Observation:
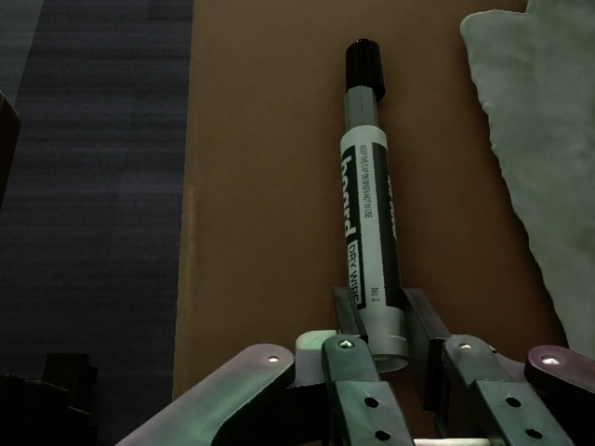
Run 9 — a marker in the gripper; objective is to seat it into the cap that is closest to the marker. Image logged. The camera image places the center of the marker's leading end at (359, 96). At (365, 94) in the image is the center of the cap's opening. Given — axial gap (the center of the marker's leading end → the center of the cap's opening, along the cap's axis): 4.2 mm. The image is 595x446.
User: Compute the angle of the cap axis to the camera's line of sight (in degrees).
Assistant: 49.8
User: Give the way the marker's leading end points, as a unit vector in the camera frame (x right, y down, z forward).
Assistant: [0.01, -0.85, 0.53]
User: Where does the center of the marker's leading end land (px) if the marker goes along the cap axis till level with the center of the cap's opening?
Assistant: (359, 89)
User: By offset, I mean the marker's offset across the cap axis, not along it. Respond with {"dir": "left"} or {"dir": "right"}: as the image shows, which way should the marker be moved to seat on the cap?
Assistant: {"dir": "right"}
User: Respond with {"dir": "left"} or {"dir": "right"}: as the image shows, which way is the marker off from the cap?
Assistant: {"dir": "left"}
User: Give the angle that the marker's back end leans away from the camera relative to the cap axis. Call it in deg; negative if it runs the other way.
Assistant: -5.2
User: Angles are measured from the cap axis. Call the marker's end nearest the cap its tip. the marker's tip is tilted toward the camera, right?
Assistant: no
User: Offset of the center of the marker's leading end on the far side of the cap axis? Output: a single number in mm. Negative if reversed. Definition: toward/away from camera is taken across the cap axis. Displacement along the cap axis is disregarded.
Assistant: -4
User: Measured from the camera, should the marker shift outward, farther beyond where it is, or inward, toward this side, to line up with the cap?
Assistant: Outward
